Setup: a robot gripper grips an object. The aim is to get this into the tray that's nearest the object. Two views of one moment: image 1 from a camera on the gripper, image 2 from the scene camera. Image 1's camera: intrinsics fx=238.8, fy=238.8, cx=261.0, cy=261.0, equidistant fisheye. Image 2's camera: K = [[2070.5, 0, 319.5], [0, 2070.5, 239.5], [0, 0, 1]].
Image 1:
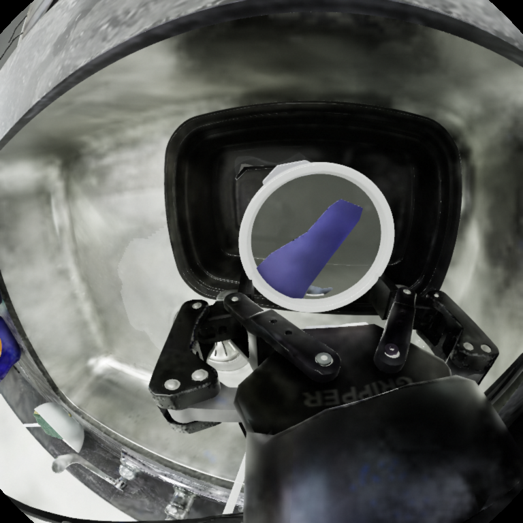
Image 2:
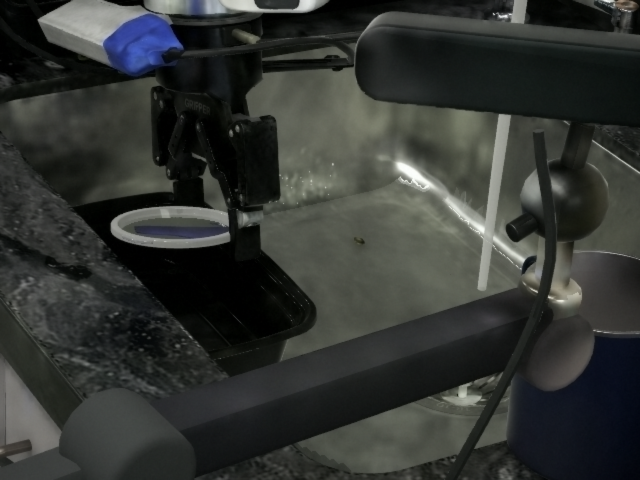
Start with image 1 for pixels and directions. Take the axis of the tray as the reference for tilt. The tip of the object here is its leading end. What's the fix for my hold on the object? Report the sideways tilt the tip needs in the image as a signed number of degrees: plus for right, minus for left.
12°
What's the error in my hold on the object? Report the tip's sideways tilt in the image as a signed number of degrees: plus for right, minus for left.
-12°
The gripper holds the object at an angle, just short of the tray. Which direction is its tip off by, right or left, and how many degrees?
Left, 12 degrees
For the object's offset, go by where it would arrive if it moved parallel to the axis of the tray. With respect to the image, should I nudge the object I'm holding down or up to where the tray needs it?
up
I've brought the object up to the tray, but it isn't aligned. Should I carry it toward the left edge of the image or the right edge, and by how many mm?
The left edge, 5.2 mm
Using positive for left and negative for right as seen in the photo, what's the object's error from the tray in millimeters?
-5.2 mm
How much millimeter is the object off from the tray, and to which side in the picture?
5.2 mm to the right
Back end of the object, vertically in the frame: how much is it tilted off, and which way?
4°, down
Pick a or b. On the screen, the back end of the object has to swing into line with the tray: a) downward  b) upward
b
